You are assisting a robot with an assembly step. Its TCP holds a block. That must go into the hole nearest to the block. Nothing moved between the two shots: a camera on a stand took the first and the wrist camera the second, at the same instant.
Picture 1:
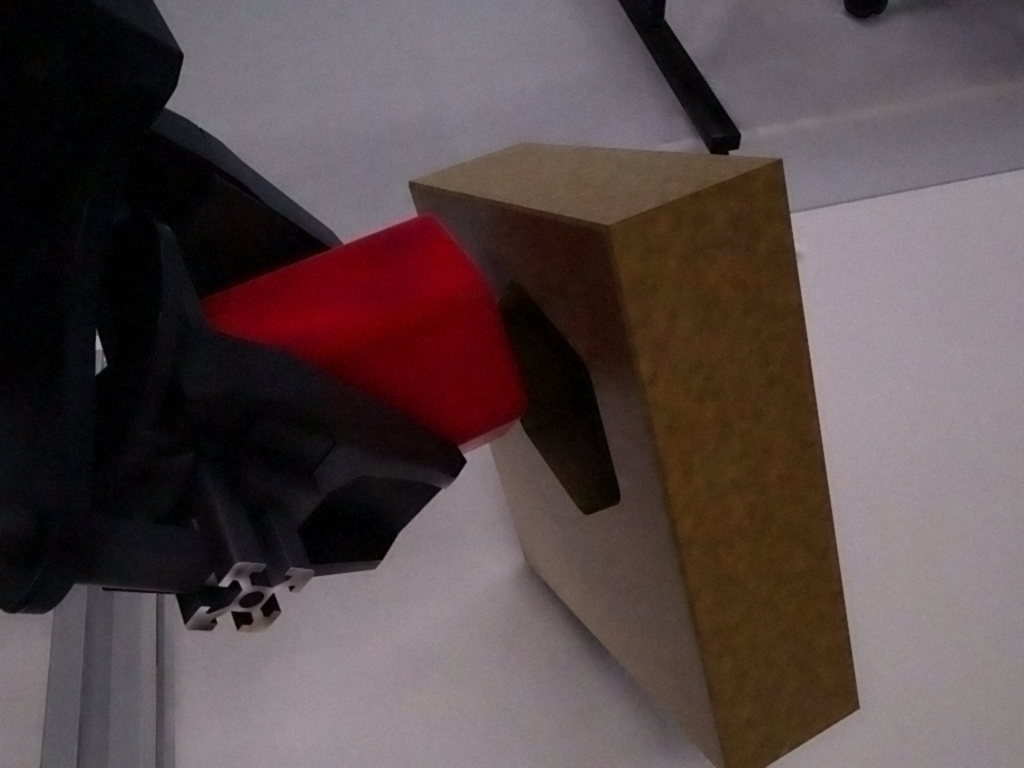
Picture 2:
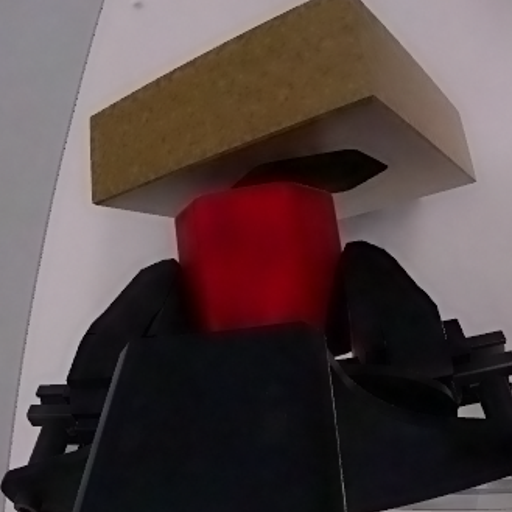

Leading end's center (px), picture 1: [474, 324]
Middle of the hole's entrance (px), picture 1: [550, 402]
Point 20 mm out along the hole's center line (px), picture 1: [448, 447]
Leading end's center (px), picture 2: [252, 202]
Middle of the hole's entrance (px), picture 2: [308, 179]
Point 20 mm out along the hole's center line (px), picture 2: [319, 248]
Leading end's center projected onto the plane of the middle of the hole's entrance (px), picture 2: [249, 179]
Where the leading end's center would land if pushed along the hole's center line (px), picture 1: [506, 311]
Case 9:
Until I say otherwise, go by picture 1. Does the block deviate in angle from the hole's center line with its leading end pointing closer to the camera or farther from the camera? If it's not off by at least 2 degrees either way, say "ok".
ok
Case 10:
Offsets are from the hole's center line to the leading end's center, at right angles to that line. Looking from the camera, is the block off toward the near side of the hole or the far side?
Far side
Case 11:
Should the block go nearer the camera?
Yes
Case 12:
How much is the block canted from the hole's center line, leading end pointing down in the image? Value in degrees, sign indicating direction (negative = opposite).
-1
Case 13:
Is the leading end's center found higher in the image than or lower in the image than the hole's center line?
Higher
